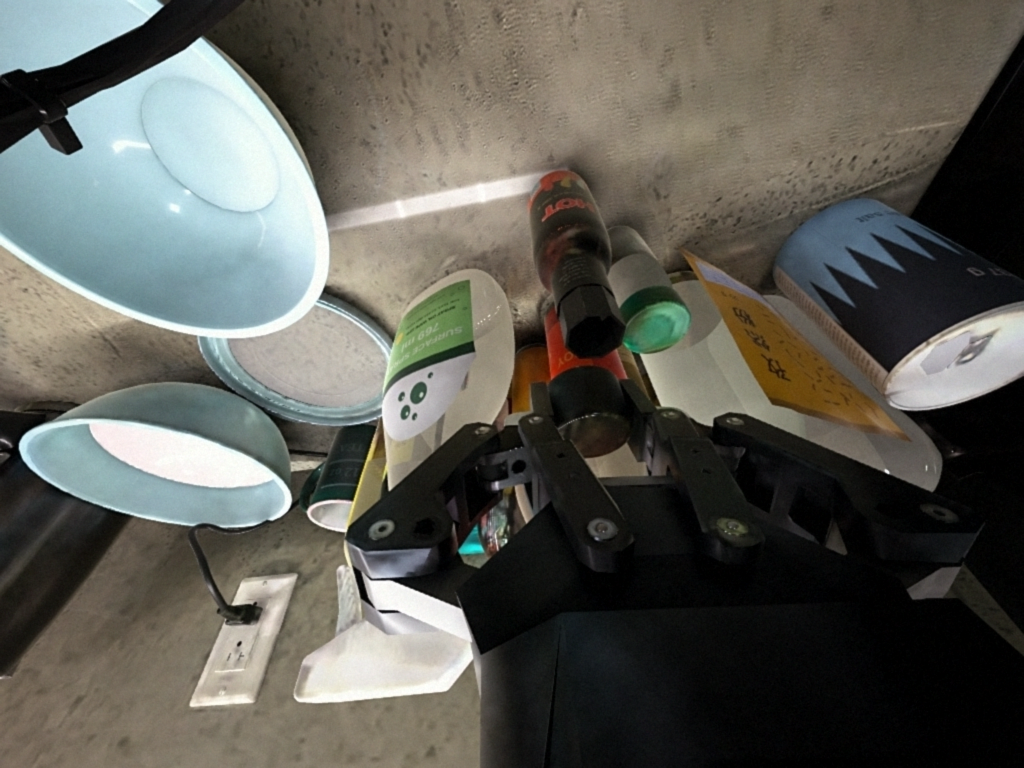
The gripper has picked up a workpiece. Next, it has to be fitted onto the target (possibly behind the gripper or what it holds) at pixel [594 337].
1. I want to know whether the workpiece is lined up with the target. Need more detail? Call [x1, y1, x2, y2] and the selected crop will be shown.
[460, 240, 680, 460]
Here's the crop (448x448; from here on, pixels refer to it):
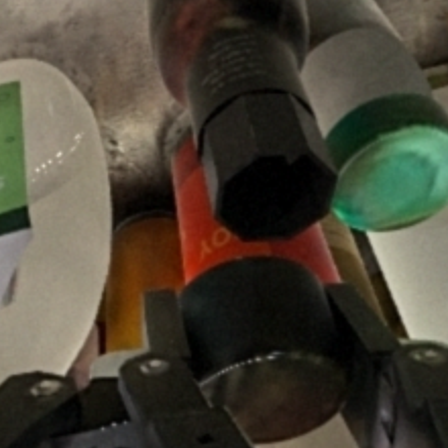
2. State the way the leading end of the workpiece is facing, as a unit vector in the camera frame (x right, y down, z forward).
[-0.04, -0.74, 0.68]
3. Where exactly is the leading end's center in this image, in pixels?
(246, 308)
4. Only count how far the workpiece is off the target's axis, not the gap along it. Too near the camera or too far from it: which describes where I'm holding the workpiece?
Too far from it.
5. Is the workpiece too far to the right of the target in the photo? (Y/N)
N
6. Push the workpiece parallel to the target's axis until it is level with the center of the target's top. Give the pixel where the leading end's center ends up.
(233, 246)
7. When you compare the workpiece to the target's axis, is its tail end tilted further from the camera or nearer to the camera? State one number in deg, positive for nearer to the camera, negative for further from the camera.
0
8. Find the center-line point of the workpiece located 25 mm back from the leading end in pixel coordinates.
(267, 401)
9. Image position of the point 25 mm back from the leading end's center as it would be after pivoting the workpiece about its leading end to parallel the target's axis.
(267, 401)
